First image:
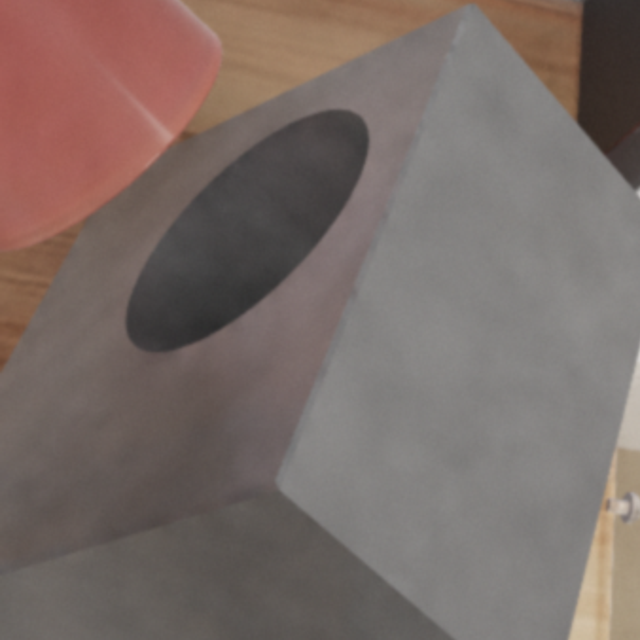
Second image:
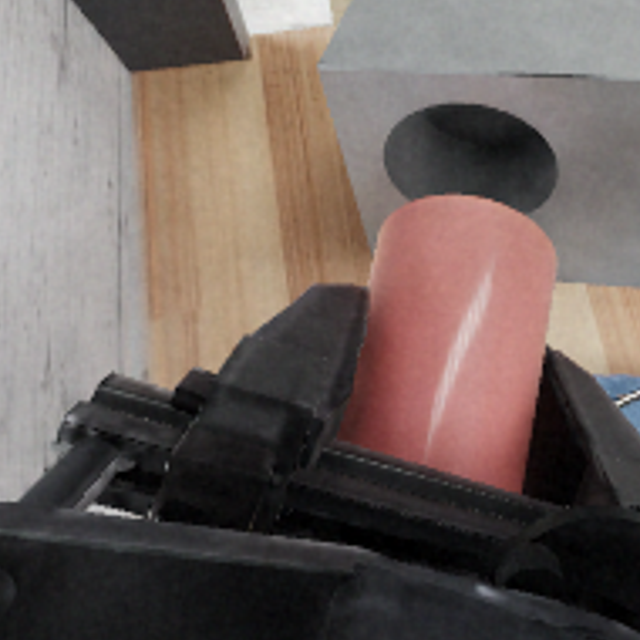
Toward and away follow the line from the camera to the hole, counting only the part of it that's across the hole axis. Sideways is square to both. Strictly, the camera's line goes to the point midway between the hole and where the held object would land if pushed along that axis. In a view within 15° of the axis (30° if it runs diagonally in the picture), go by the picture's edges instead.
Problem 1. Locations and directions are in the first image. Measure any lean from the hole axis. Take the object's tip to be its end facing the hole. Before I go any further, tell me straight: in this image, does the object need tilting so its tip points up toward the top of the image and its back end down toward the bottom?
Yes
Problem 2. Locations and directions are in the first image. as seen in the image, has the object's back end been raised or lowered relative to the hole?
it's been raised.
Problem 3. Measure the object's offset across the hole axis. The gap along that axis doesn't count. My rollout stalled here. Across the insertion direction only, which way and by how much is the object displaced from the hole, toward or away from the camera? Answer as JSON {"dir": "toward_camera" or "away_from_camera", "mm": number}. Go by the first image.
{"dir": "away_from_camera", "mm": 2.3}
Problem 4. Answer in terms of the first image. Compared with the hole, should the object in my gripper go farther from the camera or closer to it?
It should go closer to the camera.
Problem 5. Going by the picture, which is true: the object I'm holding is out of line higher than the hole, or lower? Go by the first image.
lower
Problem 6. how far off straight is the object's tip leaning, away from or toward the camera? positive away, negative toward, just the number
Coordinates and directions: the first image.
+2.3°
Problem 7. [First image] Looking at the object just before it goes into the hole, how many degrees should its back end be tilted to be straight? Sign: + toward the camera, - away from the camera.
-2.3°
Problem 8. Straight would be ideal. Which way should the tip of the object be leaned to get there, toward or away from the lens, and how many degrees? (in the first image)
Toward the lens, 2.3°
